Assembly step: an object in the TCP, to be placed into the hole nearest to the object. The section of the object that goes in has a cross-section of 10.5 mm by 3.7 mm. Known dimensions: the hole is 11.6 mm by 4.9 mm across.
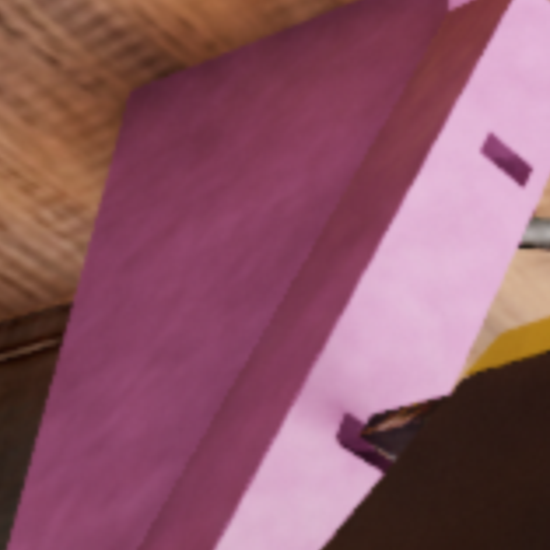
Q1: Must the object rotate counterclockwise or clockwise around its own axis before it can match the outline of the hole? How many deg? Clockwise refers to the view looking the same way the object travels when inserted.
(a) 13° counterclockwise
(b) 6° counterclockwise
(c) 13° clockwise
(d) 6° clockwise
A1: b
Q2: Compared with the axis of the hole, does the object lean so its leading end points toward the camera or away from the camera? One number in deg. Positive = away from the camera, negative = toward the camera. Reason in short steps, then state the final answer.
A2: If it were straight, the object would be seen about 32° from end-on
It's seen about 26° from end-on
Its rear end leans 32 - 26 = 6° toward the camera, so its leading end points away from the camera
=> 6
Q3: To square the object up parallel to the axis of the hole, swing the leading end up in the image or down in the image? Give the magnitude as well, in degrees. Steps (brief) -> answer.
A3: Leading end at (385,441)
10 mm back along its center line: (415,438)
If it were straight, that would be at (422,439)
The difference has a component of 0.6 px up in the image
At about 7.1 px/mm, that's 0.6 / 7.1 = 0.1 mm
Its rear end leans asin(0.1 / 10) = 1° that way, so its leading end points down in the image
=> 1° up
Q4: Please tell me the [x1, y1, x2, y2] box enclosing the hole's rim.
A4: [331, 411, 401, 476]
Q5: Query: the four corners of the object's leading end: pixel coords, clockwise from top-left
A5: (370,414), (413,448), (401,468), (357,434)
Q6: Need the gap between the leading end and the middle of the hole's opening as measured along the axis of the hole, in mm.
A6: 4.4
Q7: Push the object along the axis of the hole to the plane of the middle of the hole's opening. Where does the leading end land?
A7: (370,442)
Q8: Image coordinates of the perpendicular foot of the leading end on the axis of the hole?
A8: (382,443)
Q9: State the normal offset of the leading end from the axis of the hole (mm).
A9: 0.6
